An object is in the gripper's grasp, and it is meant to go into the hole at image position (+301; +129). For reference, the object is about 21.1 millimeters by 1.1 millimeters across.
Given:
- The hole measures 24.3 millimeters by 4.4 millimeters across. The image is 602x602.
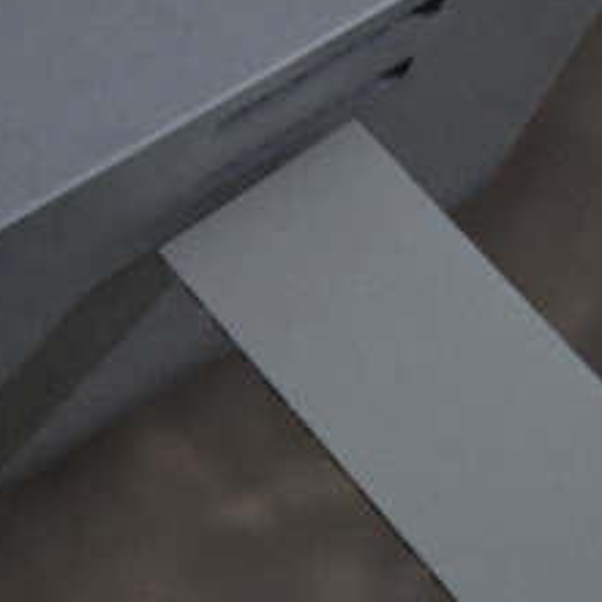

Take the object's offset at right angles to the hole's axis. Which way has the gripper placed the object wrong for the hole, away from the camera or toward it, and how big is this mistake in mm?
Toward the camera, 2.2 mm.
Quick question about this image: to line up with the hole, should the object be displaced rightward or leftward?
It should be displaced rightward.
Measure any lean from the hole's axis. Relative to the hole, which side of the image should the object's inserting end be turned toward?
Right
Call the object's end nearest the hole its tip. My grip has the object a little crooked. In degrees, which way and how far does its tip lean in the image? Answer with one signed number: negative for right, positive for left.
5.3°
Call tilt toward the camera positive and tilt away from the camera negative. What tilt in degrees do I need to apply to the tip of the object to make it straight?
+14.8°
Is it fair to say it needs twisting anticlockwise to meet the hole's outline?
No
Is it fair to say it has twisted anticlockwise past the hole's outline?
Yes
